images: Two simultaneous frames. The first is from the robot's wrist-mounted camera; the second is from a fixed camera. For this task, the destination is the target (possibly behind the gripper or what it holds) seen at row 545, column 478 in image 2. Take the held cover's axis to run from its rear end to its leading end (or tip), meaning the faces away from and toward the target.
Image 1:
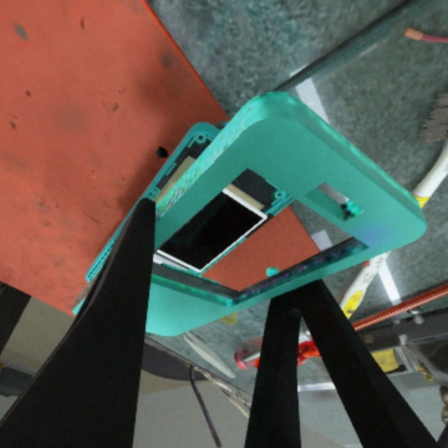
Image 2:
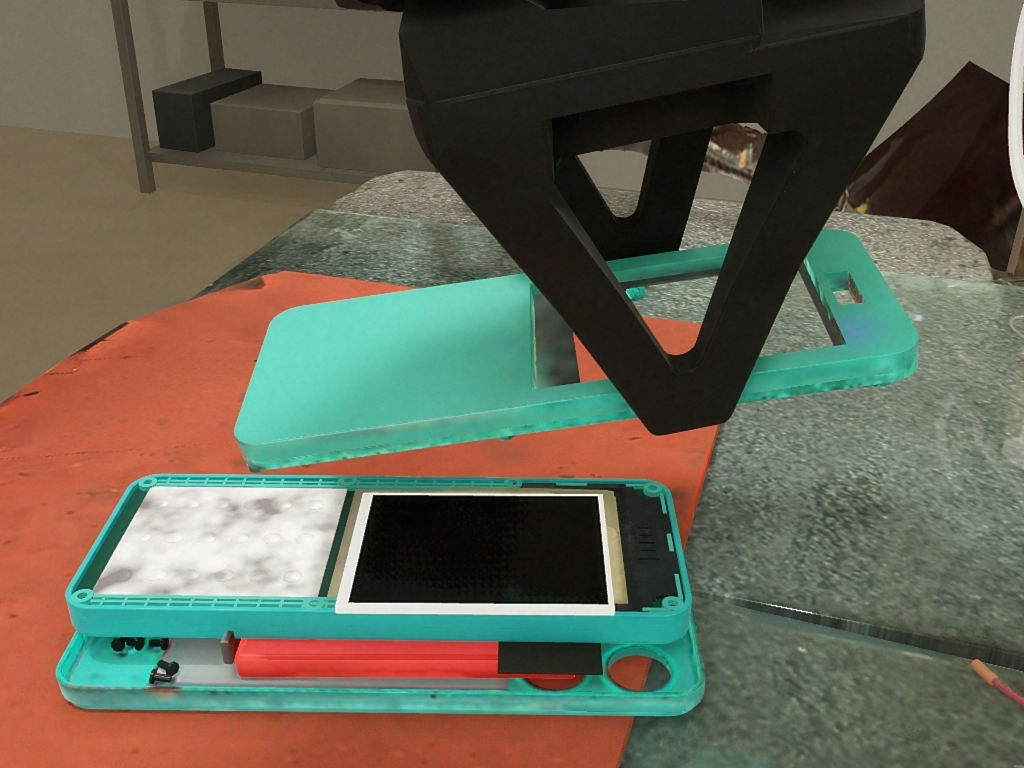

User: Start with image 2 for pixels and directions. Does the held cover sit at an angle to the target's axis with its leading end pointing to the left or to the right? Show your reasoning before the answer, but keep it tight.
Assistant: Leading end at [558, 363]
10 mm back along its center line: [552, 321]
If it were straight, that would be at [560, 318]
The difference has a component of 8.0 px to the left
At about 5.1 px/mm, that's 8.0 / 5.1 = 1.6 mm
Its rear end leans asin(1.6 / 10) = 9° that way, so its leading end points to the right
Final answer: right

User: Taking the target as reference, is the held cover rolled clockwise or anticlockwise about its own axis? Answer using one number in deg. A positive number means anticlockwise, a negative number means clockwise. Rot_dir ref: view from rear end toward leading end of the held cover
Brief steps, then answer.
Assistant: Across its leading end, its midline runs from [270, 405] to [858, 320]
Matched to the target, that would run from [271, 400] to [860, 325]
So it's rolled about 2° anticlockwise
Final answer: 2

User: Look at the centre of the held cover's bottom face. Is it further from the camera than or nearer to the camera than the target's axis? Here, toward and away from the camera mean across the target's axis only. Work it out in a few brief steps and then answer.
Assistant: Image 2: leading end at [558, 363], target at [478, 545]
Image 1: leading end at [189, 265], target at [197, 230]
Let g be the gap along the axis, d the offset away from image 2's camera, and s the offset to the right in image 2
s ≈ 16.1 mm
In image 2 it looks 35.7 mm out along the axis: 0.81 g + 0.58 d - 0.03 s = 35.7
In image 1 it looks -1.3 mm across the axis (right is positive): -0.87 d + 0.49 s = -1.3
Solving: g = 37.1 mm, d = 10.6 mm
Final answer: further

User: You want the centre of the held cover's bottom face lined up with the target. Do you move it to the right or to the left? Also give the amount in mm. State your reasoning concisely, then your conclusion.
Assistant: Leading end at [558, 363], target at [478, 545]
Gap along the axis ≈ 36.9 mm
Pushed straight on, it lands at [555, 516]
Its miss has a component of 76.1 px to the right
Scale that way ≈ 4.72 px/mm
Offset = 76.1 / 4.72 = 16.1 mm
Final answer: 16.1 mm left

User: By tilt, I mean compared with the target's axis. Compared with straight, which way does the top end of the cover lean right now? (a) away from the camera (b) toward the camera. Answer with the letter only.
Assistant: b
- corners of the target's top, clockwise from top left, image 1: [194, 169], [268, 218], [199, 273], [134, 242]
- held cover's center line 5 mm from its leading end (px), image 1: [188, 278]
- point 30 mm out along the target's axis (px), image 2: [477, 419]
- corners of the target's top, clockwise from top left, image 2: [361, 490], [604, 492], [616, 609], [332, 606]
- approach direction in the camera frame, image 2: [0.00, 0.89, 0.46]
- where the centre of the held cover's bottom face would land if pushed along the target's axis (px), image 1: [198, 199]

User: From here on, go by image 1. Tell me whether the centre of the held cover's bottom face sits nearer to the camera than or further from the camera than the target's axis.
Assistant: nearer

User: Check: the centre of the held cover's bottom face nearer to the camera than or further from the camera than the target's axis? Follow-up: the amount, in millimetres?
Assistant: 19.3 mm nearer
